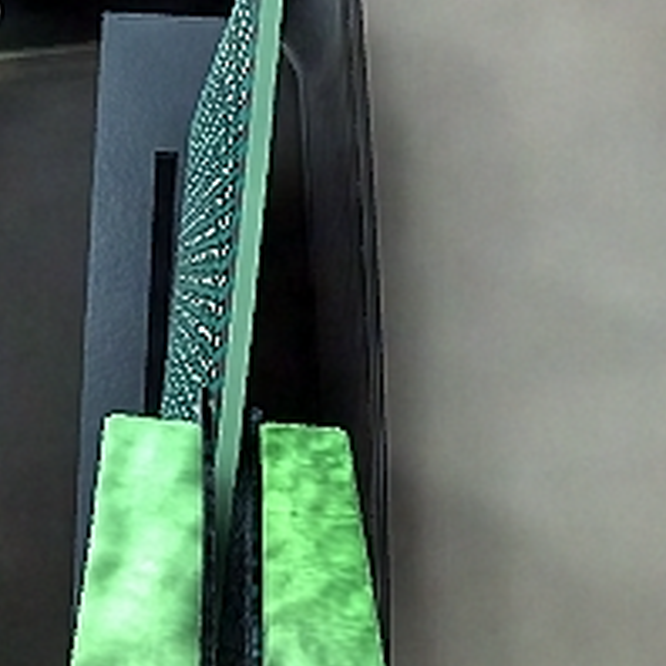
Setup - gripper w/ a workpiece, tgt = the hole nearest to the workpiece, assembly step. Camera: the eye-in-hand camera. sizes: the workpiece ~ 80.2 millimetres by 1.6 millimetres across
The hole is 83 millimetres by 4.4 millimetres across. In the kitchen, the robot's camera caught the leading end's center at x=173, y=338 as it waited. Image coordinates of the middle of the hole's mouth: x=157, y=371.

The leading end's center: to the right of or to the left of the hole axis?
right

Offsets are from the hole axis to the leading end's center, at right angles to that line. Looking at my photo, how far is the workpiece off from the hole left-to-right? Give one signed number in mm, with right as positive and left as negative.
+2.9 mm

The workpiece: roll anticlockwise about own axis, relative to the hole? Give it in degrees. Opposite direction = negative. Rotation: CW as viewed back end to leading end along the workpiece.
-3

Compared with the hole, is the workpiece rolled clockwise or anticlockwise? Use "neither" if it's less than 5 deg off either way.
neither

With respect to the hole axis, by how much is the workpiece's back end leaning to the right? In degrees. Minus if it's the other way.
-1

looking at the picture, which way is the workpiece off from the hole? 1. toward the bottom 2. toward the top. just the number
2

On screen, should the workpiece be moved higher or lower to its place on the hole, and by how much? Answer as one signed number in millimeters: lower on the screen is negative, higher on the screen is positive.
-6.2 mm

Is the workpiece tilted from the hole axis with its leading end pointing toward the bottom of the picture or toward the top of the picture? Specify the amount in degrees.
1 deg up
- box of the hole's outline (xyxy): [136, 151, 178, 584]
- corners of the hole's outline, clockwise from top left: x=156, y=151, x=178, y=152, x=159, y=584, x=136, y=583

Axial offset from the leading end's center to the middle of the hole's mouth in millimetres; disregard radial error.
Unclear when looking along the axis: roughly 0 to 5 mm. A look from the side would help.
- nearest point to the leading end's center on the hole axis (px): x=157, y=371
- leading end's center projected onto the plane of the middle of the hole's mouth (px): x=172, y=338
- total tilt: 1 deg
